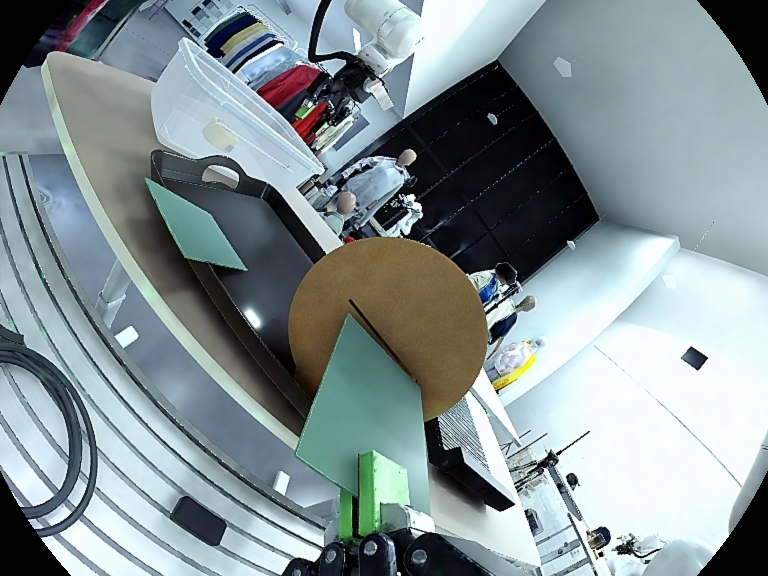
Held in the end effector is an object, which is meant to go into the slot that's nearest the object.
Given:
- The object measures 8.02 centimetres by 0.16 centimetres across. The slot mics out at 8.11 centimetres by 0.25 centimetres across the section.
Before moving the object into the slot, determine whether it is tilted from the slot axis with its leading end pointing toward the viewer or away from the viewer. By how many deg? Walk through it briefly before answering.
Leading end at (385, 353)
50 mm back along its center line: (382, 398)
If it were straight, that would be at (374, 386)
The difference has a component of 9.8 px away from the viewer
At about 1.5 px/mm, that's 9.8 / 1.5 = 6.5 mm
Its back end leans asin(6.5 / 50) = 7° that way, so its leading end points toward the viewer
Answer: Toward, 7 deg

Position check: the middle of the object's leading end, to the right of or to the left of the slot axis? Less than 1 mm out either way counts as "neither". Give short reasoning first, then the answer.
Leading end at (385, 353), slot at (383, 342)
Gap along the axis ≈ 8.0 mm
Pushed straight in, it lands at (387, 349)
Its miss has a component of 5.5 px to the right
Scale that way ≈ 1.36 px/mm
Offset = 5.5 / 1.36 = 4.0 mm
Answer: Right

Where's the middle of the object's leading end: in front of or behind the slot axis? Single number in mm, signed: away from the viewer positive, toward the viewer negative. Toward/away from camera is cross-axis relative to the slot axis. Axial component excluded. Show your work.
Leading end at (385, 353), slot at (383, 342)
Gap along the axis ≈ 8.0 mm
Pushed straight in, it lands at (387, 349)
Its miss has a component of 5.7 px away from the viewer
Scale that way ≈ 1.25 px/mm
Offset = 5.7 / 1.25 = 4.6 mm
Answer: 4.6

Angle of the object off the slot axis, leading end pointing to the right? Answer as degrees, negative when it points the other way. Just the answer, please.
-7
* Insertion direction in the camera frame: [0.13, -0.16, 0.98]
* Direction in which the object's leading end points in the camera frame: [0.04, -0.32, 0.95]
